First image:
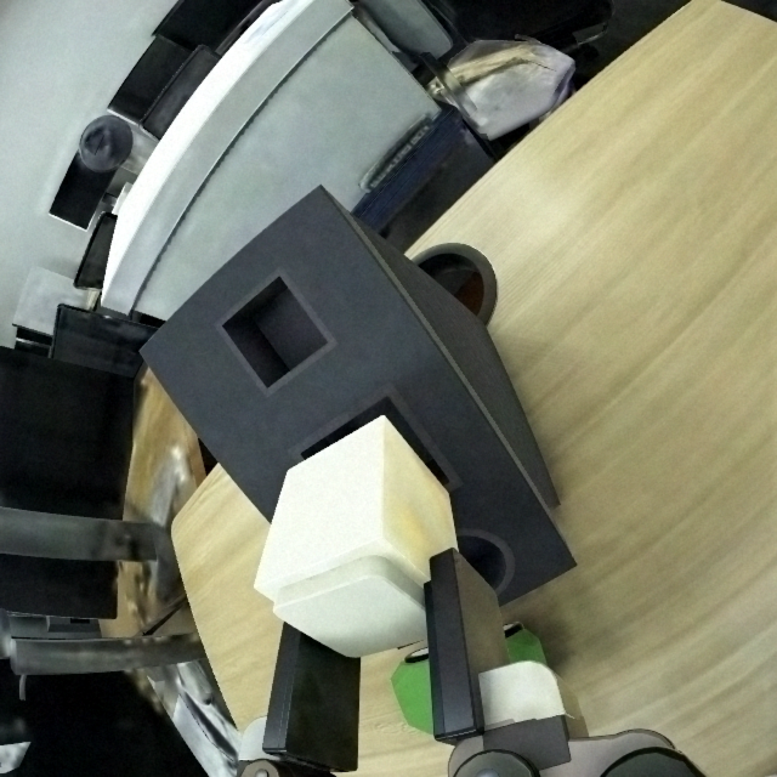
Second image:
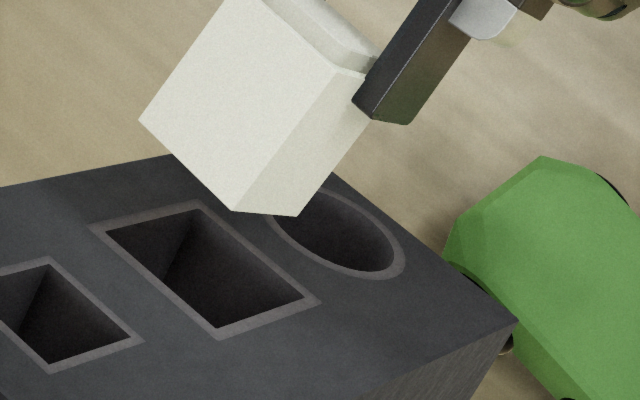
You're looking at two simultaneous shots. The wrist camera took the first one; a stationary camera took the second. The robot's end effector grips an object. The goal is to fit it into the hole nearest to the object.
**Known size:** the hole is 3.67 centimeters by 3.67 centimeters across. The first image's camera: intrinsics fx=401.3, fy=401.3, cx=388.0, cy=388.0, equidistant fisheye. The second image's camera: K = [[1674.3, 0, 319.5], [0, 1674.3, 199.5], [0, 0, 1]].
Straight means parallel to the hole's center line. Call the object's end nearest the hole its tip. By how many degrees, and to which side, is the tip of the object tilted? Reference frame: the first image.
7° to the left

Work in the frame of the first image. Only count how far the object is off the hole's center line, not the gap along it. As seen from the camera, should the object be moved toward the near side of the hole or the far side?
far

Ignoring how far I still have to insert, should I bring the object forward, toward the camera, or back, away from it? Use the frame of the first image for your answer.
I should bring it back.

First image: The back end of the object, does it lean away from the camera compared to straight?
Yes

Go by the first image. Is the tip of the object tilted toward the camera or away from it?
toward
